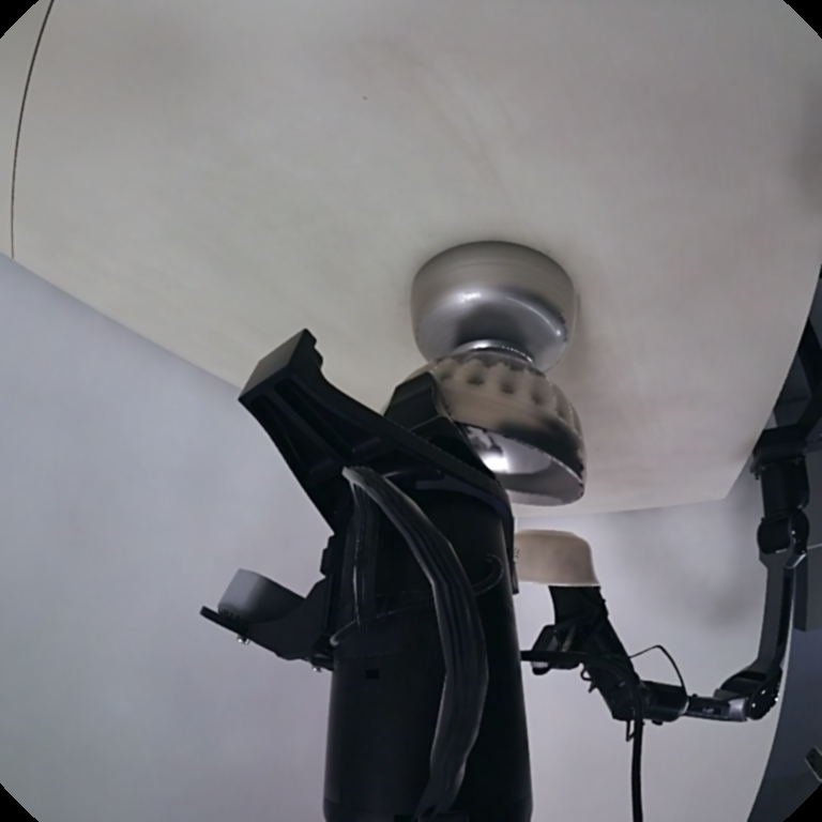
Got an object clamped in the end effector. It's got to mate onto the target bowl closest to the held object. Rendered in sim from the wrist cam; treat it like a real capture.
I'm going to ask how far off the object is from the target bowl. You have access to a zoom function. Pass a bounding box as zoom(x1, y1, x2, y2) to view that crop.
zoom(390, 240, 610, 460)
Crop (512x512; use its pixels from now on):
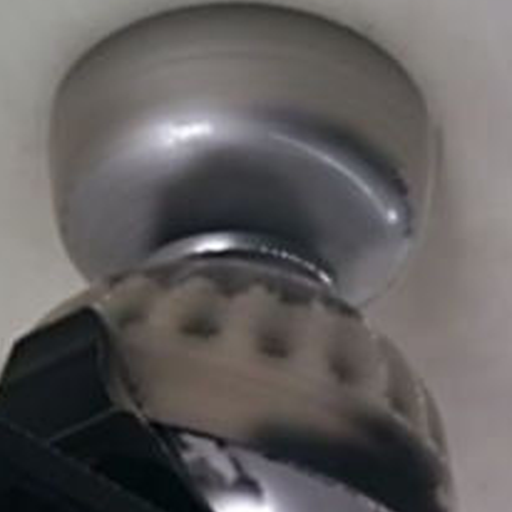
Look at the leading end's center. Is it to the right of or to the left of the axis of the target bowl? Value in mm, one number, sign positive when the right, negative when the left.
7.7
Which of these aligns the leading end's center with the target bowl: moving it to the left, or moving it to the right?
Left
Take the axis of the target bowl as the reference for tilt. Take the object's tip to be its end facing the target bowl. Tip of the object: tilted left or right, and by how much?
Right by 13°
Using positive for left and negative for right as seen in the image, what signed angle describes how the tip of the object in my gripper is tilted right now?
-13°
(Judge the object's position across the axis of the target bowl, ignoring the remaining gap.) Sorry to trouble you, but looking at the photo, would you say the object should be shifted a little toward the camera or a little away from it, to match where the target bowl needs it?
away
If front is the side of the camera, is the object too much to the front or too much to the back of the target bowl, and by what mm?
Too much to the front, 17.3 mm.
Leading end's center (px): (261, 325)
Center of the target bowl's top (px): (237, 305)
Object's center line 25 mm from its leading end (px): (240, 399)
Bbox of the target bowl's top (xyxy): [136, 248, 337, 352]
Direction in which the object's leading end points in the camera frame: [0.35, -0.87, 0.36]
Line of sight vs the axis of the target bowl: 59 degrees
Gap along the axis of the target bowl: 16.9 mm
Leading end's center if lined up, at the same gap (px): (236, 352)
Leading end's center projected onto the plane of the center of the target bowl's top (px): (262, 277)
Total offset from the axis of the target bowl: 19.0 mm
